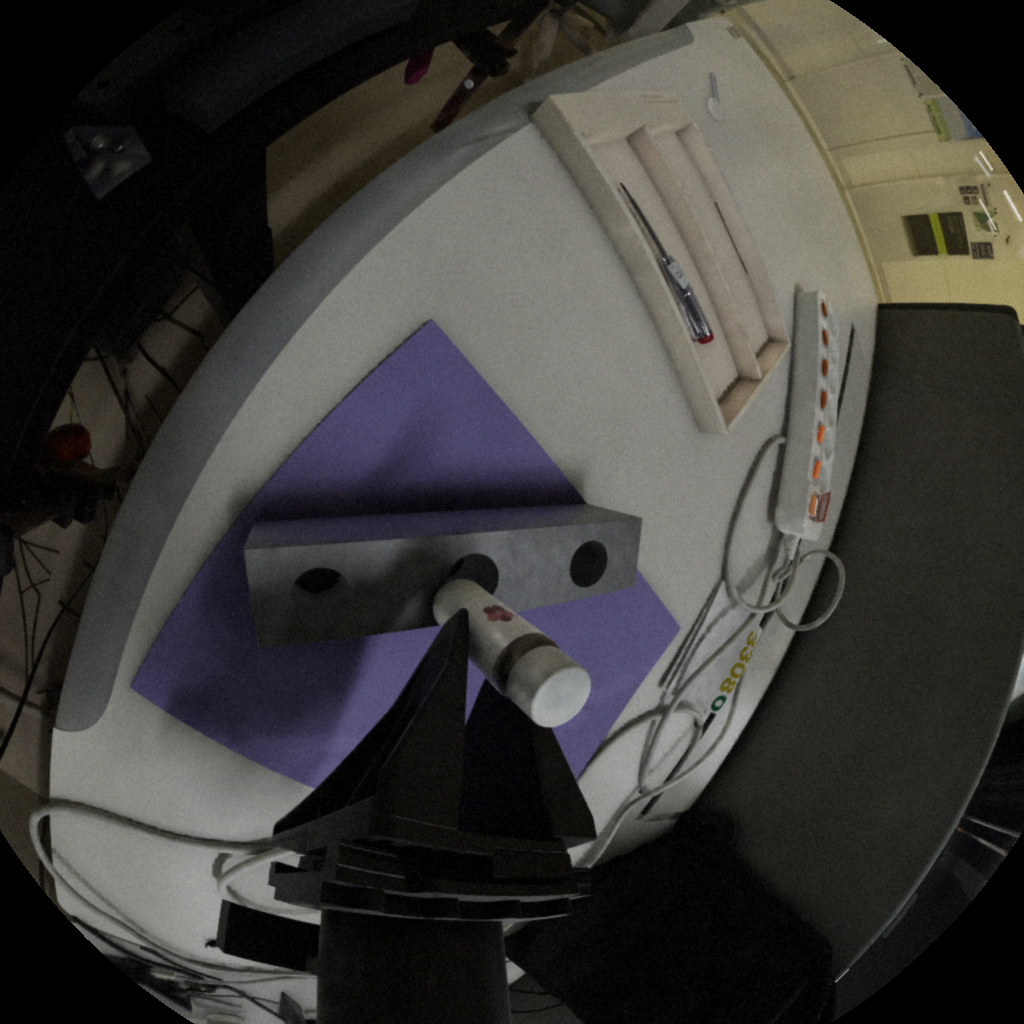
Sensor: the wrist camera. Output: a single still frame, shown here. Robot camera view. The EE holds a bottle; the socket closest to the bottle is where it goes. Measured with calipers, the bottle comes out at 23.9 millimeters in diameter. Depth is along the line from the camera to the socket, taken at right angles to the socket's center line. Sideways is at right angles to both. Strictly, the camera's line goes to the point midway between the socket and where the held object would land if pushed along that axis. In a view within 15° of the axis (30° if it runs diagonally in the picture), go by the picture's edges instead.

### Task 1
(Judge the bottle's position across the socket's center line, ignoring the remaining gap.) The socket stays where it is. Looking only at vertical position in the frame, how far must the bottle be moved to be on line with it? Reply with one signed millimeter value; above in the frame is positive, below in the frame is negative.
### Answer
+11.8 mm
